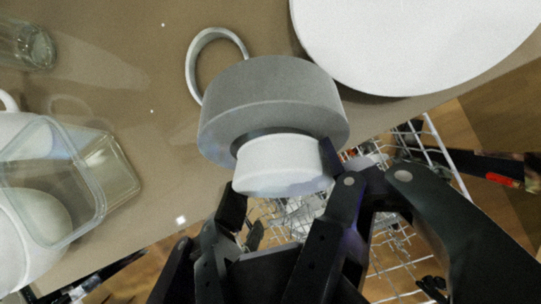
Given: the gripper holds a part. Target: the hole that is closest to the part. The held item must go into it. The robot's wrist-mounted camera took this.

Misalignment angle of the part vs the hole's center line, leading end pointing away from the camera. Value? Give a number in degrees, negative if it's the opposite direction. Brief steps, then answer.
If it were straight, the part would be seen about 66° from end-on
It's seen about 64° from end-on
Its back end leans 66 - 64 = 2° closer to the camera, so its leading end points farther from the camera
Final answer: 2
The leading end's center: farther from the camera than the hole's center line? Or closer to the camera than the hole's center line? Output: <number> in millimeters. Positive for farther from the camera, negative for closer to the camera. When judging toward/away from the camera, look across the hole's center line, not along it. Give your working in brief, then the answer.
Leading end at [280, 154], hole at [273, 151]
Gap along the axis ≈ 5.0 mm
Pushed straight in, it lands at [279, 148]
Its miss has a component of 2.0 px closer to the camera
Scale that way ≈ 0.52 px/mm
Offset = 2.0 / 0.52 = 3.8 mm
Final answer: -3.8
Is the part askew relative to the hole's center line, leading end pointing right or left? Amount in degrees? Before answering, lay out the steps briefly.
Leading end at [280, 154]
20 mm back along its center line: [281, 177]
If it were straight, that would be at [282, 177]
The difference has a component of 0.7 px left
At about 1.31 px/mm, that's 0.7 / 1.31 = 0.5 mm
Its back end leans asin(0.5 / 20) = 1° that way, so its leading end points right
Final answer: Right, 1°
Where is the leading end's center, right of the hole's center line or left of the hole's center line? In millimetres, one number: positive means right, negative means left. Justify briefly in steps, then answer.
Leading end at [280, 154], hole at [273, 151]
Gap along the axis ≈ 5.0 mm
Pushed straight in, it lands at [279, 148]
Its miss has a component of 5.8 px right
Scale that way ≈ 1.19 px/mm
Offset = 5.8 / 1.19 = 4.9 mm
Final answer: 4.9
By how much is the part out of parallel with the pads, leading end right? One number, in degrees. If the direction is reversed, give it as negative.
10
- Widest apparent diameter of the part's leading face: 83 px
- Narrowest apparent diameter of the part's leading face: 37 px
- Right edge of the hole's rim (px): [317, 147]
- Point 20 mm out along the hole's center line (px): [275, 173]
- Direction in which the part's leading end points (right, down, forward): [-0.04, -0.89, 0.45]
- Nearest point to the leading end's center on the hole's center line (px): [274, 156]
